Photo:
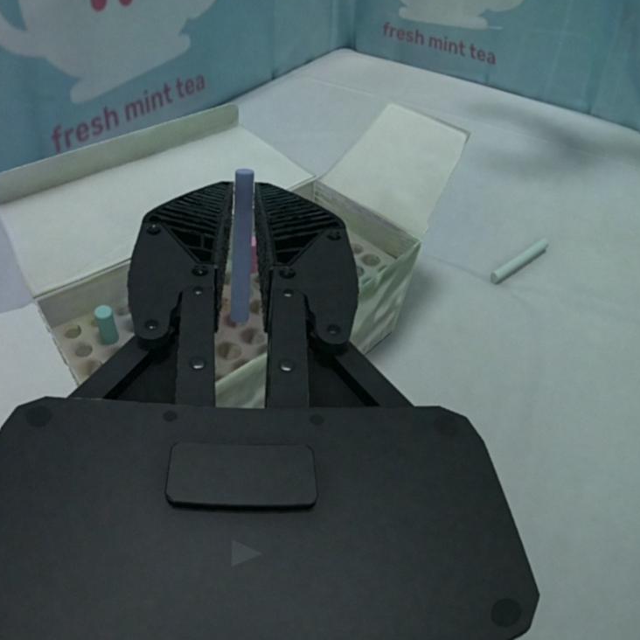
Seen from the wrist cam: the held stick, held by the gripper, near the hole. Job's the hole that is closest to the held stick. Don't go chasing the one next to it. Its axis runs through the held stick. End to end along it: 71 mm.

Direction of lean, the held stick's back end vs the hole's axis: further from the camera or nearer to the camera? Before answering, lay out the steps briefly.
If it were straight, the held stick would be seen about 40° from end-on
It's seen about 57° from end-on
Its back end leans 57 - 40 = 17° further from the camera, so its leading end points nearer to the camera
Answer: Further
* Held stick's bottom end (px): (239, 317)
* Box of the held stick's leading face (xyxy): [230, 313, 248, 322]
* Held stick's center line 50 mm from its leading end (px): (243, 217)
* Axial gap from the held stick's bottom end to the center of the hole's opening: 2.4 mm
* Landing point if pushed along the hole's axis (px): (239, 321)
